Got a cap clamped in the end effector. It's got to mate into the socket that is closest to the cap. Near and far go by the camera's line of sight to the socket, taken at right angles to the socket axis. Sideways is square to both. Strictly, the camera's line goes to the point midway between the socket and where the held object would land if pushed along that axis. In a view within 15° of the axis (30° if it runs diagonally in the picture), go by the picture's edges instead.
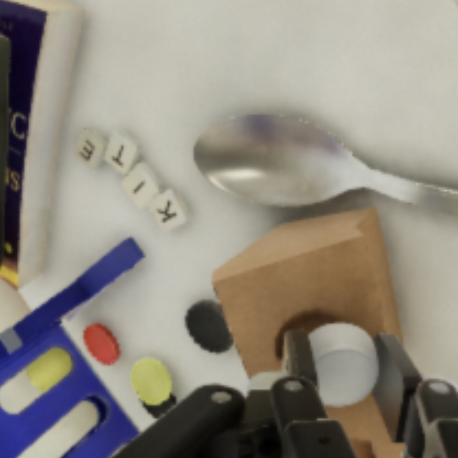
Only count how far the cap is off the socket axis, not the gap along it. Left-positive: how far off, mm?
-6 mm
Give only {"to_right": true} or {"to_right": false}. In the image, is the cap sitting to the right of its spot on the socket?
{"to_right": true}
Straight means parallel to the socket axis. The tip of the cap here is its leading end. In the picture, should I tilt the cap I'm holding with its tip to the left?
Yes
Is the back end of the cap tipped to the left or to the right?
left
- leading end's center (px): (336, 356)
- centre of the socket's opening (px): (314, 346)
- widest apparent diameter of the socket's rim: 80 px
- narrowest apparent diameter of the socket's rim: 70 px
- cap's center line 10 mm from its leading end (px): (340, 373)
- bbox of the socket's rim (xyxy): [274, 309, 353, 380]
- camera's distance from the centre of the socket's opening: 18.6 cm
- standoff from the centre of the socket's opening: 12 mm
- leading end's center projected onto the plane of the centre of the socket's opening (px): (330, 342)
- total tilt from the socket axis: 8.3°
